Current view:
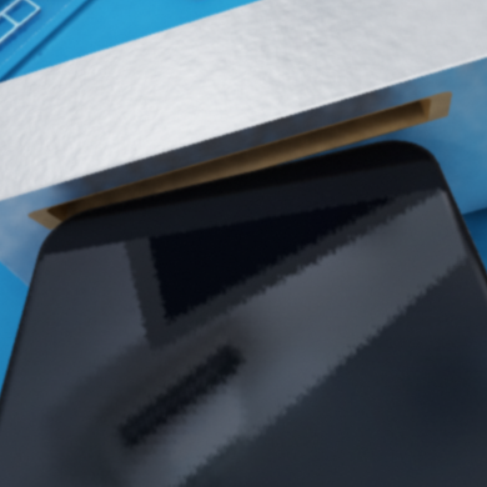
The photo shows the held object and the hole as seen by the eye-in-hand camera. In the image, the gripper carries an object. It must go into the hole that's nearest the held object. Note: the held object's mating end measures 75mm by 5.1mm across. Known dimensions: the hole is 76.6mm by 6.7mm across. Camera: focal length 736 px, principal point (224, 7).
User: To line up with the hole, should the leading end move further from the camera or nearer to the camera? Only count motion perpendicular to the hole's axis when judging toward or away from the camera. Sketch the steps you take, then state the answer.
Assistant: Leading end at (236, 182), hole at (235, 164)
Gap along the axis ≈ 1.4 mm
Pushed straight in, it lands at (235, 176)
Its miss has a component of 11.3 px further from the camera
Scale that way ≈ 3.07 px/mm
Offset = 11.3 / 3.07 = 3.7 mm
Final answer: Nearer

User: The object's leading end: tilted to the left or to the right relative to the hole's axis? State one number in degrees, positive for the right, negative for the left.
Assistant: 4

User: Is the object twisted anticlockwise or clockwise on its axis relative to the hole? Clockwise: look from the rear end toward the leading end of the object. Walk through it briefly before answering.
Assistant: Across its leading end, its midline runs from (85, 216) to (395, 146)
Matched to the hole, that would run from (89, 224) to (392, 138)
So it's rolled about 4° clockwise
Final answer: Clockwise

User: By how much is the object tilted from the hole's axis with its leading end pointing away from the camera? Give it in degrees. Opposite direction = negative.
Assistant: 15
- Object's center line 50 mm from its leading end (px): (248, 434)
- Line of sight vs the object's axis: 41°
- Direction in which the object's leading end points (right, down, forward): [-0.02, -0.46, 0.89]
